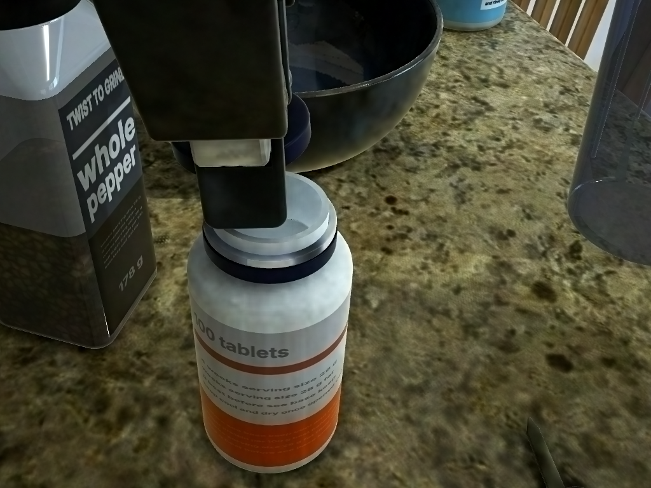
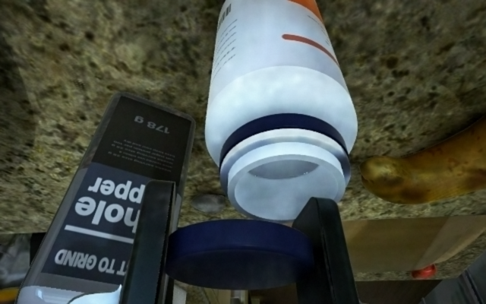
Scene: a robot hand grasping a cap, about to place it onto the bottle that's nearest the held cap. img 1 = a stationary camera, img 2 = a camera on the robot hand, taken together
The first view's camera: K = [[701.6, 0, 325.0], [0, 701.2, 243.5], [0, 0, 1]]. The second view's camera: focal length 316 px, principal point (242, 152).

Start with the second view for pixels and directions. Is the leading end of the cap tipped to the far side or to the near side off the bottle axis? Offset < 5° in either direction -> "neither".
near side
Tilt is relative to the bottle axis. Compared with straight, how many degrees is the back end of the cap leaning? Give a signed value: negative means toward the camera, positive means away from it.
+7°
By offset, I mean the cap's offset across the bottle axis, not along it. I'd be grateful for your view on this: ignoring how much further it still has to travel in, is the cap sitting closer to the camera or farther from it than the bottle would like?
farther
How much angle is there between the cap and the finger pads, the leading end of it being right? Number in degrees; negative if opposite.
0
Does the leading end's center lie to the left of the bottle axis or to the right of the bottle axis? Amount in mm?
left, 14 mm
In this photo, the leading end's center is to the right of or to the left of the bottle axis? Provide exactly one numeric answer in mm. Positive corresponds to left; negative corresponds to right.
+14
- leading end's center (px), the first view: (242, 138)
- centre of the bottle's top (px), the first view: (270, 204)
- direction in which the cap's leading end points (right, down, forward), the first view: [0.07, 0.73, 0.68]
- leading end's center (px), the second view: (238, 248)
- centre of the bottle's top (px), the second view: (285, 193)
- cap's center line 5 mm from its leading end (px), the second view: (238, 267)
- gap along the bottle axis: 14 mm
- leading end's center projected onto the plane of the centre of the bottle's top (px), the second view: (239, 204)
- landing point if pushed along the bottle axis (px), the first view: (243, 178)
